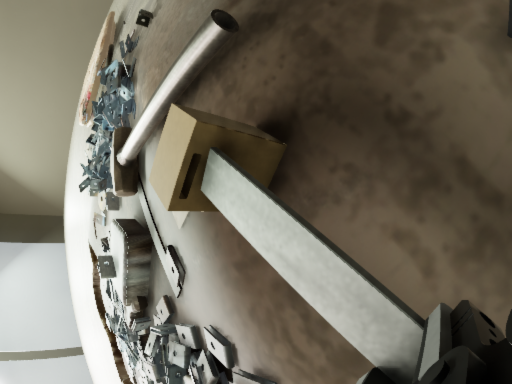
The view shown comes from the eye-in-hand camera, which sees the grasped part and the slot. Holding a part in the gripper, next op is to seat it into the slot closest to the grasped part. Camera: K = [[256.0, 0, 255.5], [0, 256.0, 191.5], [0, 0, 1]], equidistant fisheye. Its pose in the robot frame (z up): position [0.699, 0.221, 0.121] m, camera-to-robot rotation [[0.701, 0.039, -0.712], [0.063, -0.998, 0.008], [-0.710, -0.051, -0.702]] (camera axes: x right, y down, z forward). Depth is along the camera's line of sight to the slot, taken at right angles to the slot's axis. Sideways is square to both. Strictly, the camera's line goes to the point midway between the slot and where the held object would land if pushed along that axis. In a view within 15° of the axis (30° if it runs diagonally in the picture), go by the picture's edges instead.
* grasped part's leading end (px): [208, 168]
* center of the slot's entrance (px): [189, 177]
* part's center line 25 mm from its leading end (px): [236, 195]
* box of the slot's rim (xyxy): [178, 152, 202, 199]
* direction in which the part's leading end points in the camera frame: [-0.61, -0.53, 0.58]
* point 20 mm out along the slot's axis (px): [208, 198]
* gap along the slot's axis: 1 mm
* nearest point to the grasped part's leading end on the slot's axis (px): [190, 178]
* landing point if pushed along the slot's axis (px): [206, 167]
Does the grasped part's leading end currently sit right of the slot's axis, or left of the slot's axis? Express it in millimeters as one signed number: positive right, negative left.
9
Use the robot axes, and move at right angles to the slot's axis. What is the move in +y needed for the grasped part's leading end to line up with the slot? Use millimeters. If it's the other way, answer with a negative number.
-5
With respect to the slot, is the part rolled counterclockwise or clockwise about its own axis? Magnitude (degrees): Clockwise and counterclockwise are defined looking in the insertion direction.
9.5° counterclockwise
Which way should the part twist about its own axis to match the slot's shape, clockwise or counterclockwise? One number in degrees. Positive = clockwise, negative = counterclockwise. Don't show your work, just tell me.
9.5
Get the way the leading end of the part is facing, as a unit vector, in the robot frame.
[-0.87, 0.50, 0.05]
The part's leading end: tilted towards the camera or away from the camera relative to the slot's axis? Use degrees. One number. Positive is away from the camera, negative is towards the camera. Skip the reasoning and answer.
-3.7
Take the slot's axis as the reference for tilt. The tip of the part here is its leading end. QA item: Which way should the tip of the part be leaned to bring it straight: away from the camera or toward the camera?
The tip should be leaned 3.7° away from the camera.
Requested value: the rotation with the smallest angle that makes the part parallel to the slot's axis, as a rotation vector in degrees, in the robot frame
[-1, -3, 2]
